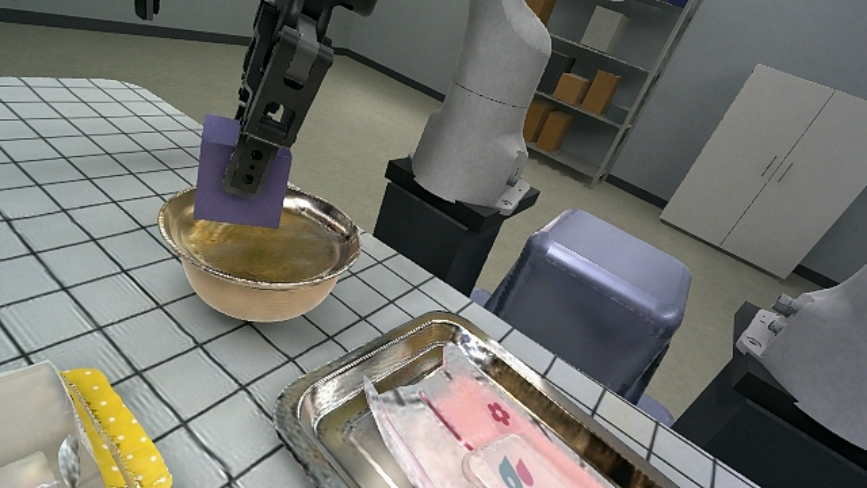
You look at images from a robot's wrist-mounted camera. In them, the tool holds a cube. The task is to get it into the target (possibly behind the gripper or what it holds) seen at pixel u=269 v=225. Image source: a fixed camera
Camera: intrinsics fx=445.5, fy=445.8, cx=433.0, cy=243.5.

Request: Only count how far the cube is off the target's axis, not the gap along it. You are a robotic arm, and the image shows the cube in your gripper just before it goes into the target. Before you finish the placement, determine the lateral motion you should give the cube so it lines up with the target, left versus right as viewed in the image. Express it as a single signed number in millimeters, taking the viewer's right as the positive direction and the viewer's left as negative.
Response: +23 mm
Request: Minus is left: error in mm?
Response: -23 mm
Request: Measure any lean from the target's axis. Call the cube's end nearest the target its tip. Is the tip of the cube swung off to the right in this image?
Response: No.
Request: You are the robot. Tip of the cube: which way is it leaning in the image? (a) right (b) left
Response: b
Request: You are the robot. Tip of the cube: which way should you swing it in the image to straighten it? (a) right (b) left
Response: a
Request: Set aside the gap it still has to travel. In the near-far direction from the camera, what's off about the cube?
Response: It's too near the camera.
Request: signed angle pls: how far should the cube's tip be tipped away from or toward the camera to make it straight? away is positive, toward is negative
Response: +3°
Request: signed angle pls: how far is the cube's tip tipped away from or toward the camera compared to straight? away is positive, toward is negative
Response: -3°
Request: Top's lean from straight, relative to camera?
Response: 3° away from the camera.
